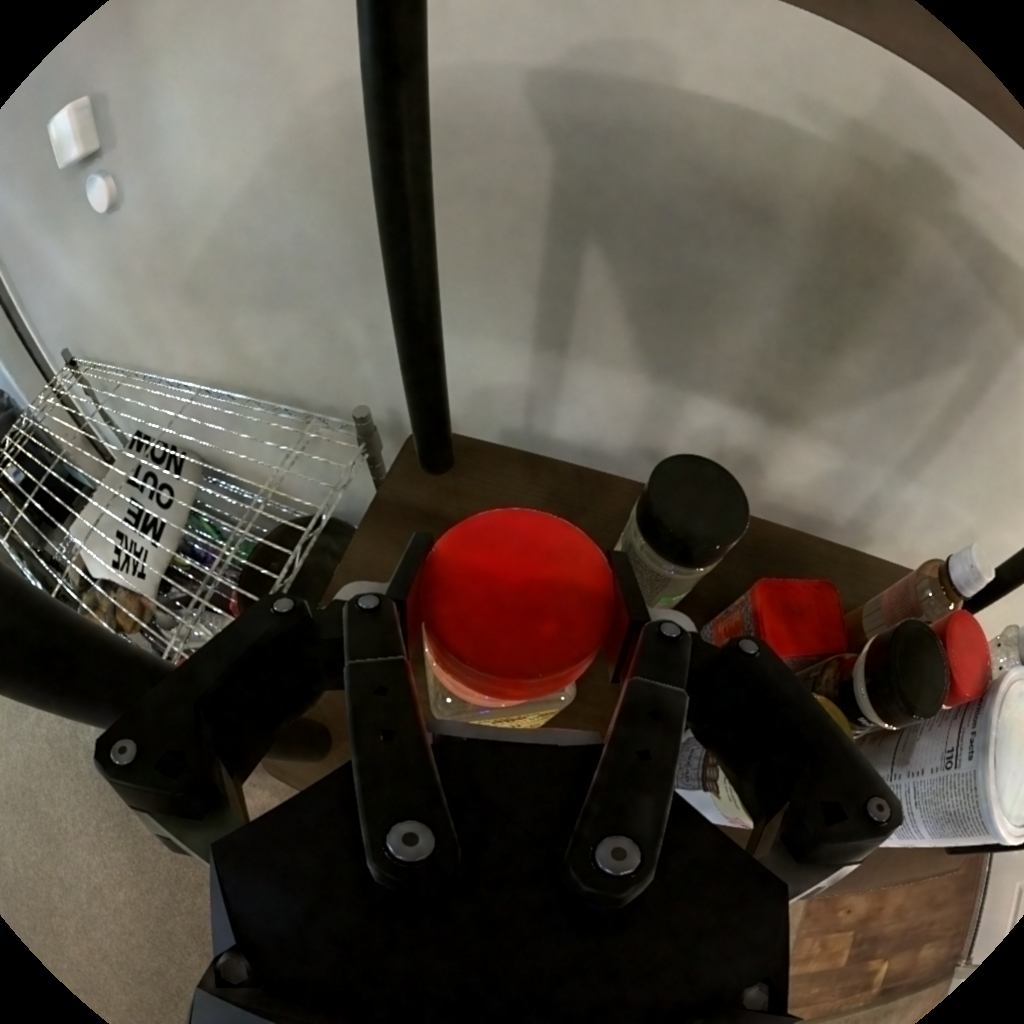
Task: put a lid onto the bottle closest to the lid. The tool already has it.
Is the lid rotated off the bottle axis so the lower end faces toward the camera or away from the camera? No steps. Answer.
Toward

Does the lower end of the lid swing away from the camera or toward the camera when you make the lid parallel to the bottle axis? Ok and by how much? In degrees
Away, 8°

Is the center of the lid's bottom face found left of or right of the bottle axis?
Right

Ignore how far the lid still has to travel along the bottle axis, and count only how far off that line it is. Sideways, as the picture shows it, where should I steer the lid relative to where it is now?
Further left
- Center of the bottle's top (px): (496, 635)
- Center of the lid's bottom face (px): (514, 615)
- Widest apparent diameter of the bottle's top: 145 px
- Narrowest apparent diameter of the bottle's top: 136 px
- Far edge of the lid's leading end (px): (520, 543)
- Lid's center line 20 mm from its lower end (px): (519, 582)
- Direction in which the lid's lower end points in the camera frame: [-0.07, 0.64, 0.76]
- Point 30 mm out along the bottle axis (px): (497, 606)
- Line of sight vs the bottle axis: 16°
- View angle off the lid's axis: 27°
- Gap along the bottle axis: 24.4 mm
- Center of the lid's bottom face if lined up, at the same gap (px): (497, 612)
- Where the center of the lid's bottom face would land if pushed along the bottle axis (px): (511, 637)
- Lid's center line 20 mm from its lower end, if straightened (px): (518, 591)
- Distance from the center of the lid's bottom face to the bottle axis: 5.3 mm
